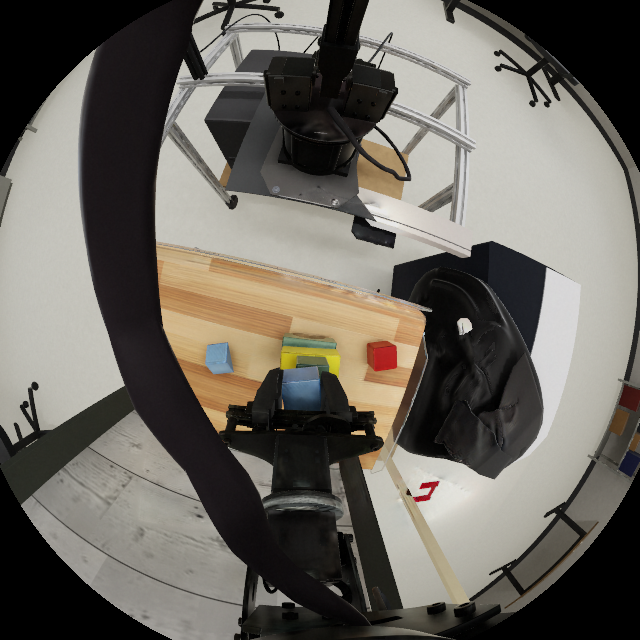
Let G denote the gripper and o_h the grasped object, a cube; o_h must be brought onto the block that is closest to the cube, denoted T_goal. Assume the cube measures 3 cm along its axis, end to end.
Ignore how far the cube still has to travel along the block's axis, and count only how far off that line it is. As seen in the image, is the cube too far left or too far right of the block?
Too far left

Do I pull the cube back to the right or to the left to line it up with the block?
right

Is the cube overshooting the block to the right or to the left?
left

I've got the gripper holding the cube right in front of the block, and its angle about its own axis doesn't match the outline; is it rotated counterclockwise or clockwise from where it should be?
It's rotated 9° counterclockwise from where it should be.

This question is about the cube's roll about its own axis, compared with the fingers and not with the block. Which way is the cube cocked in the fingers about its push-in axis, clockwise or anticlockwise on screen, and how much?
anticlockwise, 9°
